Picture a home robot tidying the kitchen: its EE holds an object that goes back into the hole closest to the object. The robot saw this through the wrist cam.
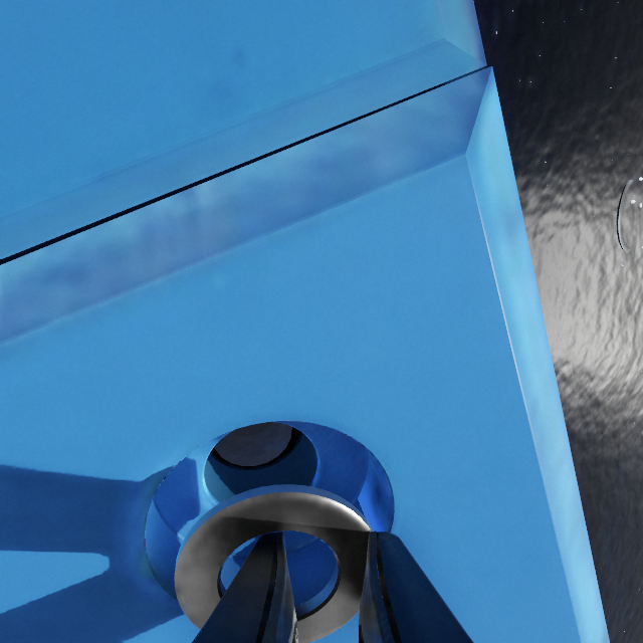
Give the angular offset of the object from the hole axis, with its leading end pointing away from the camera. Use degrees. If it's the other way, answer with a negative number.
1
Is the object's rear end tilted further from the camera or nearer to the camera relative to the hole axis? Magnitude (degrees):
Nearer, 1°
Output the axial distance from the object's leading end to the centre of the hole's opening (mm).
8 mm
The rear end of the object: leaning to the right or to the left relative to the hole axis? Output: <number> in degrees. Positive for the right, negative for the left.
-3
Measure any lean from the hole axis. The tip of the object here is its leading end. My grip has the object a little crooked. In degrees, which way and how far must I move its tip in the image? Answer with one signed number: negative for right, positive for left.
3°
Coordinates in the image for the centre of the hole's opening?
(273, 529)
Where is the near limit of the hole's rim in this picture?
(253, 425)
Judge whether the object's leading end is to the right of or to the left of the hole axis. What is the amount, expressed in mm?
0 mm
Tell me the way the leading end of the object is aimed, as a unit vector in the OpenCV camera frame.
[-0.15, -0.39, 0.91]
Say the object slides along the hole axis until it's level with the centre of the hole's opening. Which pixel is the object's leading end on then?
(271, 527)
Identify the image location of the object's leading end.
(278, 565)
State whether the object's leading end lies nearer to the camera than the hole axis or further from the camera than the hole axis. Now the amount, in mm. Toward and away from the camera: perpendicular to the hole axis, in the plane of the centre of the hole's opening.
0 mm
